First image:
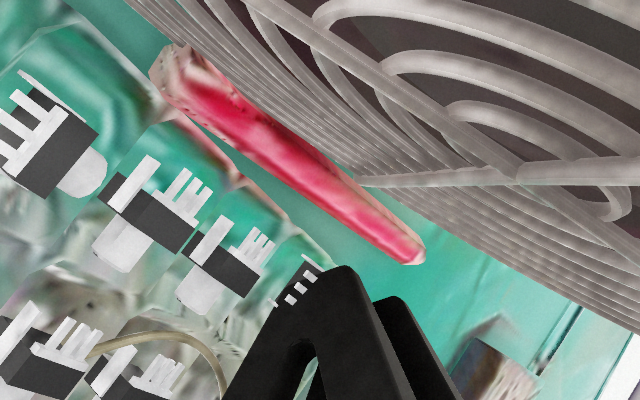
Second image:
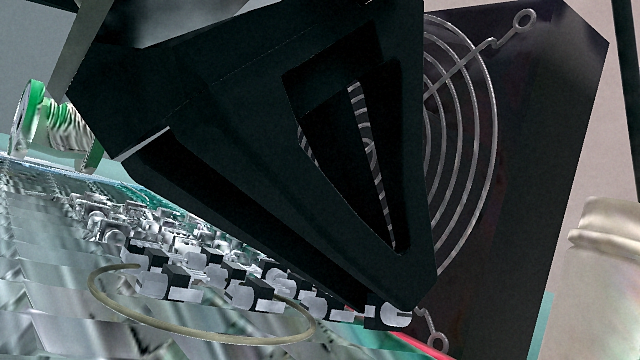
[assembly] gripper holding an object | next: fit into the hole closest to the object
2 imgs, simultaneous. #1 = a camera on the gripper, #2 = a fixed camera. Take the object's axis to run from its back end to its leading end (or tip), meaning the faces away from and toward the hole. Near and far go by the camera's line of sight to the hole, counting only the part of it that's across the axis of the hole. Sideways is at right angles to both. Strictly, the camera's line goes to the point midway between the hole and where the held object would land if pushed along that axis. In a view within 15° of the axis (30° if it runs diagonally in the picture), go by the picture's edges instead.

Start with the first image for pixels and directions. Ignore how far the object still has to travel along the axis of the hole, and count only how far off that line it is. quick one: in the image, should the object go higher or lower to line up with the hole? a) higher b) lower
b
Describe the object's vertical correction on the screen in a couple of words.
Move it down
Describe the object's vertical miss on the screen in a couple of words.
Too far up
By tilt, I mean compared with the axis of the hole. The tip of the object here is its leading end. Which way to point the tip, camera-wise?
Toward the camera.
